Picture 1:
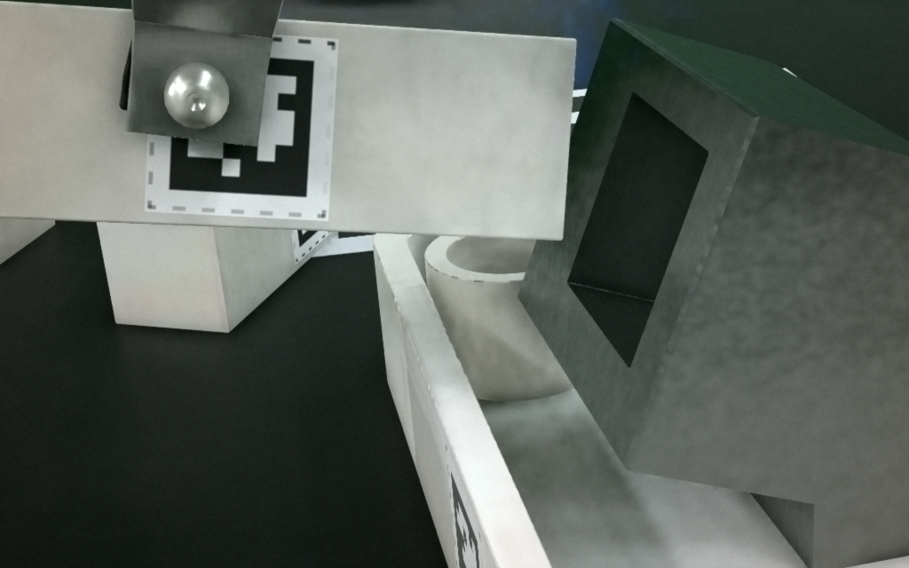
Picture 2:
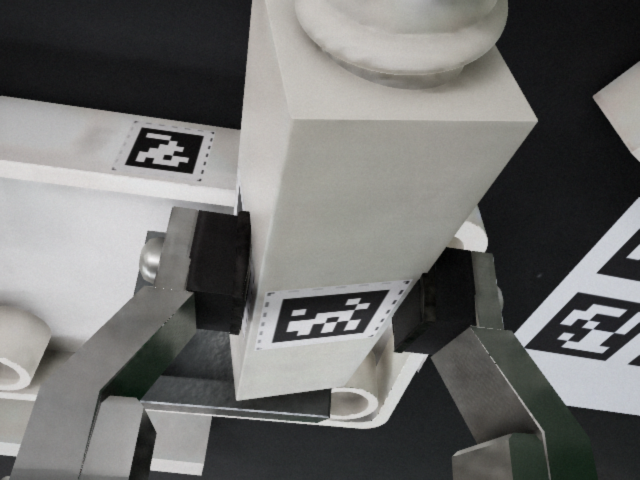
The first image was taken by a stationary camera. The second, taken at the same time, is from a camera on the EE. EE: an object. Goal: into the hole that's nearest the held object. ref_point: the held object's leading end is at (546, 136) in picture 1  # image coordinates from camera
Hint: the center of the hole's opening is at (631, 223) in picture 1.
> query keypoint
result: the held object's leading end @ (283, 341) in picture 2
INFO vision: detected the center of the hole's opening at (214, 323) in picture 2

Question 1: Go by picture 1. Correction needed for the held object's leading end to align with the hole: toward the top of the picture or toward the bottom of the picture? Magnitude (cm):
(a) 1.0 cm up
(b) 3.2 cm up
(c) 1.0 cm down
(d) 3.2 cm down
c

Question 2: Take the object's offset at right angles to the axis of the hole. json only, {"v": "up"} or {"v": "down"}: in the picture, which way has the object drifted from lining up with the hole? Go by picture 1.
{"v": "up"}

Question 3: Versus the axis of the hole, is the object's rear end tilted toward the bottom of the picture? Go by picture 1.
yes

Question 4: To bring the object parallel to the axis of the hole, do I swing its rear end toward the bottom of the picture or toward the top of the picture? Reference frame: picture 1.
up

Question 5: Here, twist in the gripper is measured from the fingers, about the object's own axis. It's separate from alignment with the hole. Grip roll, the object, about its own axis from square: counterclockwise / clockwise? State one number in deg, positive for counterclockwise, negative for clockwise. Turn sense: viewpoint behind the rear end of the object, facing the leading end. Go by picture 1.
13

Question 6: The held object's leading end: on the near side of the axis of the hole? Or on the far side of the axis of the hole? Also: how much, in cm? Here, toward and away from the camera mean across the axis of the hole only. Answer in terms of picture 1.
far side, 1.9 cm

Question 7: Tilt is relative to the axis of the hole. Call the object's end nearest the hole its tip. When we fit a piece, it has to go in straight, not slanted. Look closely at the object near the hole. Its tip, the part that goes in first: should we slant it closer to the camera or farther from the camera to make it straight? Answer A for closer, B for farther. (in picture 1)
B

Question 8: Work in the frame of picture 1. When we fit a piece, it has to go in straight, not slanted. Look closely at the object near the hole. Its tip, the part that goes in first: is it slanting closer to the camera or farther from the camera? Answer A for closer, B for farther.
A

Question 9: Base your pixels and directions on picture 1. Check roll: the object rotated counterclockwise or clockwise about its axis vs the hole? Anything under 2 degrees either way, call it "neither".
counterclockwise
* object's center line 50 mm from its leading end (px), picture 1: (228, 119)
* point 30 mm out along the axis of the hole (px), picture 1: (441, 179)
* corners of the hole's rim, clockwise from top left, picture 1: (632, 91), (709, 152), (629, 369), (566, 282)
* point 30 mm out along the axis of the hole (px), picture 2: (206, 295)
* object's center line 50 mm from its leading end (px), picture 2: (316, 247)
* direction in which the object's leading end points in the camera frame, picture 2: [-0.19, 0.55, 0.82]
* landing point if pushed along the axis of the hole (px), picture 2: (281, 347)
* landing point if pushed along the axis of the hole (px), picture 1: (601, 149)

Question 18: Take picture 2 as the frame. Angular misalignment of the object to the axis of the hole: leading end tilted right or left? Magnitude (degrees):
left, 4 degrees

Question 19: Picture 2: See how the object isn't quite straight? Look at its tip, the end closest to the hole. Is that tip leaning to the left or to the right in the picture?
Left
